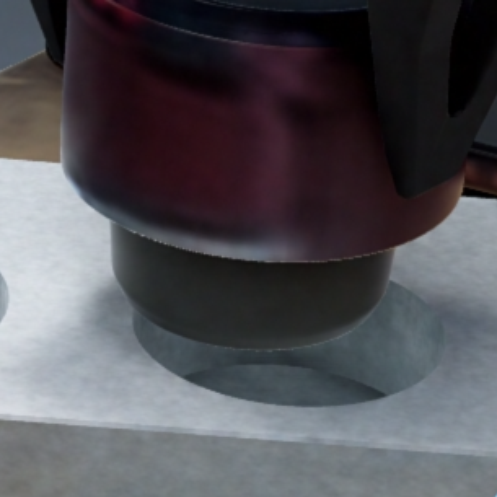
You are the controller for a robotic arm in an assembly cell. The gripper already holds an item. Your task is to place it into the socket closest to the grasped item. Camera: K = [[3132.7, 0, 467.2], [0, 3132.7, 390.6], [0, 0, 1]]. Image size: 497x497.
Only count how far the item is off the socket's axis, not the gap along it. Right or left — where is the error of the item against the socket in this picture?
Left
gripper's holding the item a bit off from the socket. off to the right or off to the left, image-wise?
to the left
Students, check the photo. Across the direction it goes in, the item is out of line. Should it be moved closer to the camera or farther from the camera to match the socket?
Closer
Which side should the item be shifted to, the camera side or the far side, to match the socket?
The camera side, 6.9 mm.
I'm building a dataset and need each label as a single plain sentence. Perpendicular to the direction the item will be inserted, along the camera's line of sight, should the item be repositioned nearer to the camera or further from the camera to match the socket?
It should be repositioned nearer to the camera.
